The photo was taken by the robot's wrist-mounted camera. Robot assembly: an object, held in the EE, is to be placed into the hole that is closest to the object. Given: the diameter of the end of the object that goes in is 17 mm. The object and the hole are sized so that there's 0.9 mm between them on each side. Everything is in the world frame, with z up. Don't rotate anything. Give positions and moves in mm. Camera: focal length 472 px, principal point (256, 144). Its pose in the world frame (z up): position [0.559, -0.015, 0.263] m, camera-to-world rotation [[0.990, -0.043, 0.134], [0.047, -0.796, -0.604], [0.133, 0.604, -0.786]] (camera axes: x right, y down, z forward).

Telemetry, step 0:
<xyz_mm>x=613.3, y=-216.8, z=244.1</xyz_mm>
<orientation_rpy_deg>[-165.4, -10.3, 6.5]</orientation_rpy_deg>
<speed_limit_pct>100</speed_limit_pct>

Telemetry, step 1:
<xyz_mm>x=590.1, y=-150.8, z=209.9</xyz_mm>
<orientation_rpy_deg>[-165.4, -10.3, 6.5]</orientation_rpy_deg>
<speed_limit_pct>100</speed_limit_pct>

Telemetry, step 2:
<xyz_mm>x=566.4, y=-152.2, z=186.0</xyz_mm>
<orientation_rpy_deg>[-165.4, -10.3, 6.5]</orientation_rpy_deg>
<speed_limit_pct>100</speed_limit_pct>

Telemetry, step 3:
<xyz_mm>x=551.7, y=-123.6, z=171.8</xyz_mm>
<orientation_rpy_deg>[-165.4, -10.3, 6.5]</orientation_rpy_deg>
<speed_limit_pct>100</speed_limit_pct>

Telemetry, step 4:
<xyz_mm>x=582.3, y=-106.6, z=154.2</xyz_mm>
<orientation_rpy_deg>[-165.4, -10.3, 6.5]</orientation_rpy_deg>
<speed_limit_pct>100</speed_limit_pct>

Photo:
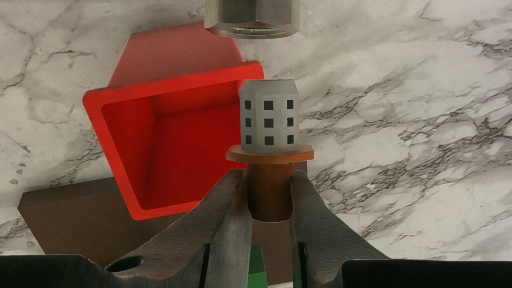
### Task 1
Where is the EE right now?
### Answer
x=582.3, y=-106.6, z=154.2
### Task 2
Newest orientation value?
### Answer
[-165.4, -10.3, 6.5]
